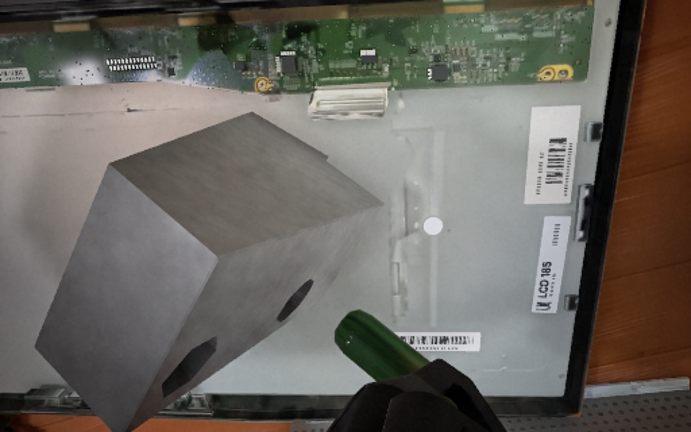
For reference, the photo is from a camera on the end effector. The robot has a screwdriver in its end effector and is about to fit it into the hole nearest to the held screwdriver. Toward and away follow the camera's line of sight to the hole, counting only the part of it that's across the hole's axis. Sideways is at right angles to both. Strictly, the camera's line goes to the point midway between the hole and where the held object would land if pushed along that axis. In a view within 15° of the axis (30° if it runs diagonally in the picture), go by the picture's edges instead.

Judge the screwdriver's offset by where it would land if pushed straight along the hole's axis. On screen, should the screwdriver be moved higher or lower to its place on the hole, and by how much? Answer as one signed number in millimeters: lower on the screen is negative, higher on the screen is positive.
-5 mm
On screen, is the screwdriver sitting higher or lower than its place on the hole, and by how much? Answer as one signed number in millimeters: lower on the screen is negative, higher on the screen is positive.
+5 mm
